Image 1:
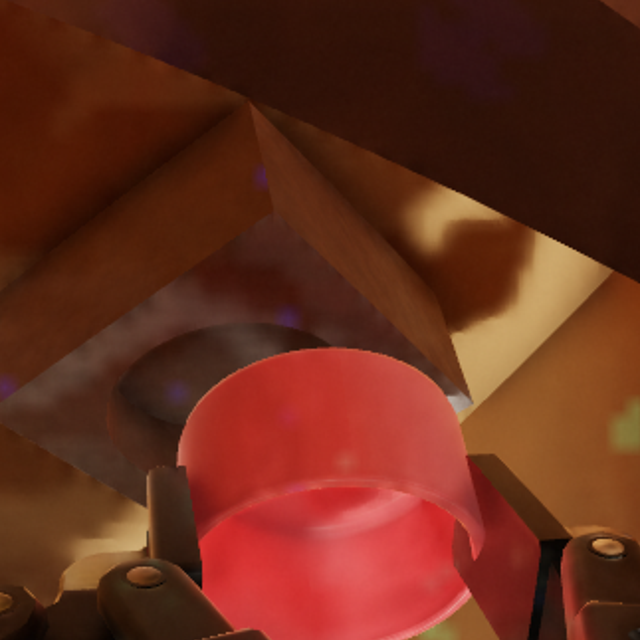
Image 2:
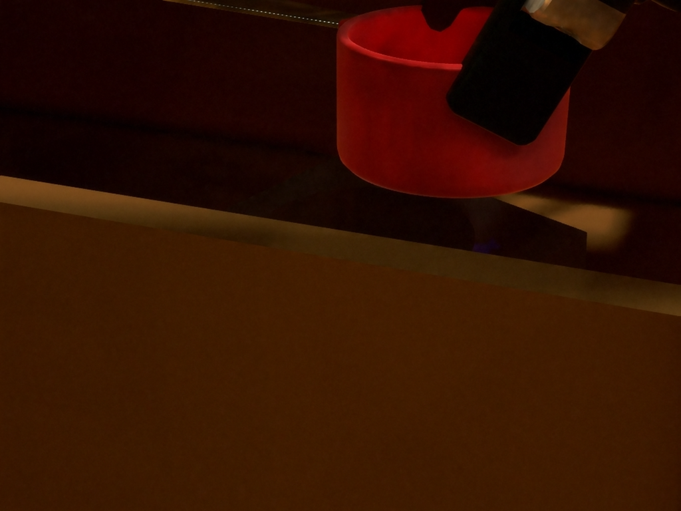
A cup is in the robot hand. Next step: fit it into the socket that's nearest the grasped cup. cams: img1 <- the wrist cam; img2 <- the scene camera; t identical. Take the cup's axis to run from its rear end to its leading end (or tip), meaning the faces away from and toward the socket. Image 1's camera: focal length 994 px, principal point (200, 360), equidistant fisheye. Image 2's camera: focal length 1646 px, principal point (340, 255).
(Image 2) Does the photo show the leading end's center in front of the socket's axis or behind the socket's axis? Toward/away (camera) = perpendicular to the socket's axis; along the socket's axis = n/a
In front
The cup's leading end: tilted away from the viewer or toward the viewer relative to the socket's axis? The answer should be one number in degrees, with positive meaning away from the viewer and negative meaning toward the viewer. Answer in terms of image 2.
-6
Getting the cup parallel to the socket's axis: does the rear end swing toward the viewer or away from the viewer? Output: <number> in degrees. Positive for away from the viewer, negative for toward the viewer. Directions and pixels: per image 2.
-6
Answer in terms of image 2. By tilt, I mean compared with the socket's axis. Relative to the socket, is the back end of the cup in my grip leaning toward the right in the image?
Yes
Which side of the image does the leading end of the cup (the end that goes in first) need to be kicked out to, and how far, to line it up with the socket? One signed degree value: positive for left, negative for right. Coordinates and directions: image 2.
-3°
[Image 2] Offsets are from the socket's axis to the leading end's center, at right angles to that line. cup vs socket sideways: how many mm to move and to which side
21.1 mm, left
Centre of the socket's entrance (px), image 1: (234, 413)
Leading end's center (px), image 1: (319, 441)
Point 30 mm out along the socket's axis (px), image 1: (249, 528)
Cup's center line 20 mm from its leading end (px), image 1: (327, 526)
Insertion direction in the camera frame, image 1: [-0.08, -0.73, 0.68]
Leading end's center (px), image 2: (449, 163)
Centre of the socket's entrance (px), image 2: (362, 236)
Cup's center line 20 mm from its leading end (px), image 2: (453, 80)
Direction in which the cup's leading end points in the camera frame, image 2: [-0.01, 0.92, 0.39]
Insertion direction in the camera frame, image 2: [0.03, 0.88, 0.48]
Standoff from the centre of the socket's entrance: 24.5 mm
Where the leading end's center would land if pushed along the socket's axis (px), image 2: (449, 255)
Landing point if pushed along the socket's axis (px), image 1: (299, 347)
